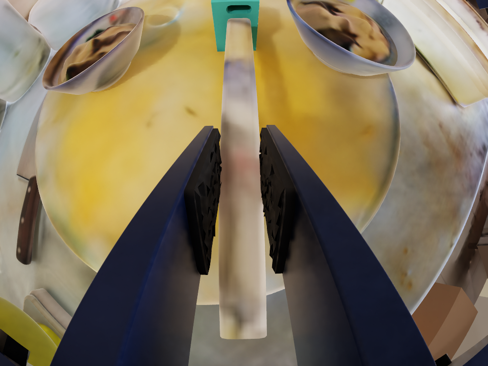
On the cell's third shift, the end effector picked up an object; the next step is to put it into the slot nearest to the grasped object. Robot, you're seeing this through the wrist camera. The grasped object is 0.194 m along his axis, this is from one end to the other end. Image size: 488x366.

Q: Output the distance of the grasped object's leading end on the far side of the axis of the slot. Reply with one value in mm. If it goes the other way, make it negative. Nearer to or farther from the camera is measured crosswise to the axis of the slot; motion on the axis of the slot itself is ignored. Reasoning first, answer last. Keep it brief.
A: Leading end at (238, 21), slot at (238, 9)
Gap along the axis ≈ 14.6 mm
Pushed straight in, it lands at (238, 12)
Its miss has a component of 2.6 px to the far side
Scale that way ≈ 0.94 px/mm
Offset = 2.6 / 0.94 = 2.8 mm
So: 2.8
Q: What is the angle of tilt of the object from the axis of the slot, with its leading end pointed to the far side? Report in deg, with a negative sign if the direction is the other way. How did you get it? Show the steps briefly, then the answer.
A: Leading end at (238, 21)
50 mm back along its center line: (239, 57)
If it were straight, that would be at (240, 65)
The difference has a component of 7.5 px to the near side
At about 1.04 px/mm, that's 7.5 / 1.04 = 7.2 mm
Its back end leans asin(7.2 / 50) = 8° that way, so its leading end points to the far side
So: 8
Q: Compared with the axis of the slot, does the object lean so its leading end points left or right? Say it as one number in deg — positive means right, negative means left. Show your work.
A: Leading end at (238, 21)
50 mm back along its center line: (239, 57)
If it were straight, that would be at (240, 65)
The difference has a component of 0.7 px left
At about 1.6 px/mm, that's 0.7 / 1.6 = 0.4 mm
Its back end leans asin(0.4 / 50) = 0° that way
So: 0
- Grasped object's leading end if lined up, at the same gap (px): (239, 18)
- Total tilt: 8°
